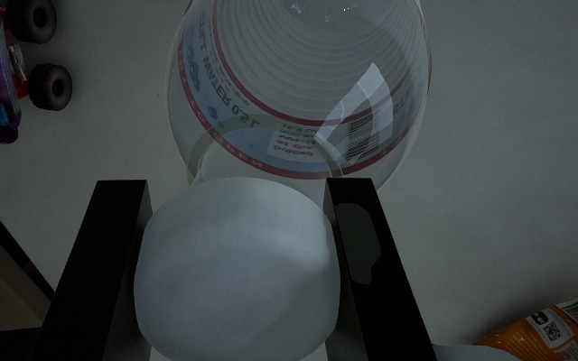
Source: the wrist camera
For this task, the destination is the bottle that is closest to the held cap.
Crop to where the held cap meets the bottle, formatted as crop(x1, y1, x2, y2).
crop(20, 21, 360, 361)
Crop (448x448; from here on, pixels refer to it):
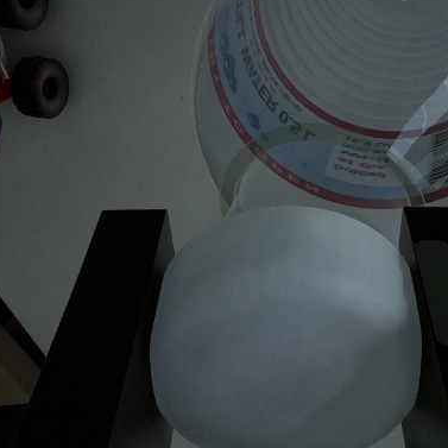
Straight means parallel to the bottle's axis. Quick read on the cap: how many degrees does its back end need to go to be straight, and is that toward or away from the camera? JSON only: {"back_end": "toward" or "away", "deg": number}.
{"back_end": "away", "deg": 5}
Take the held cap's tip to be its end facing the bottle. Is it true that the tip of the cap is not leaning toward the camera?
Yes
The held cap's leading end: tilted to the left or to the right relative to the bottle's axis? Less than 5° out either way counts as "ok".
Left
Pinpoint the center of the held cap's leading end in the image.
(290, 307)
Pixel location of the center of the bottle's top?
(304, 269)
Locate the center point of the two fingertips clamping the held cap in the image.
(290, 282)
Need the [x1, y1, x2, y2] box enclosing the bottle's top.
[213, 192, 397, 334]
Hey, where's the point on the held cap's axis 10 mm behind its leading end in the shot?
(289, 377)
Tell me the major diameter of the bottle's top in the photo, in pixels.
188 px
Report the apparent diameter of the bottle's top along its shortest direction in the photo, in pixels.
138 px
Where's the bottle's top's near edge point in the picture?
(328, 197)
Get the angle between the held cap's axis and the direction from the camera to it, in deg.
43°
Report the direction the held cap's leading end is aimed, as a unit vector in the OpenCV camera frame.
[-0.07, -0.57, 0.82]
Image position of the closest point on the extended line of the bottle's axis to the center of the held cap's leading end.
(292, 305)
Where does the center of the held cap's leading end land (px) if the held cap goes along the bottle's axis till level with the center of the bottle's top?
(302, 271)
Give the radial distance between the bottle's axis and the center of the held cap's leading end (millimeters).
0.5 mm
